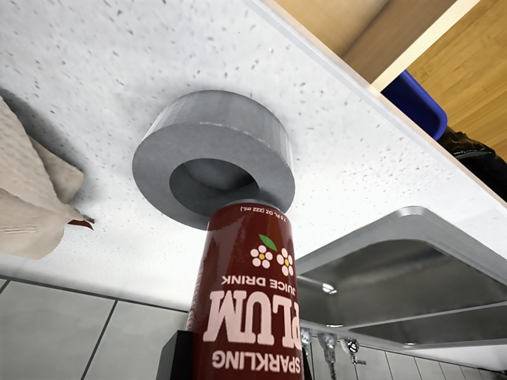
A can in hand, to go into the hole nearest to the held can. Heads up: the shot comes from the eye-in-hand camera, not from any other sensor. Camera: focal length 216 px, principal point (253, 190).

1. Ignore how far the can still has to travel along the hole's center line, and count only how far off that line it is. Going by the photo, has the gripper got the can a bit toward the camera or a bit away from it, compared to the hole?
A bit away from the camera, 13 mm.
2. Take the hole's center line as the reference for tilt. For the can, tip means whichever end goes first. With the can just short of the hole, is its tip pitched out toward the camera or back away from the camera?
Out toward the camera
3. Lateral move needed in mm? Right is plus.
-27 mm
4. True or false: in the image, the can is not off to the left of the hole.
True
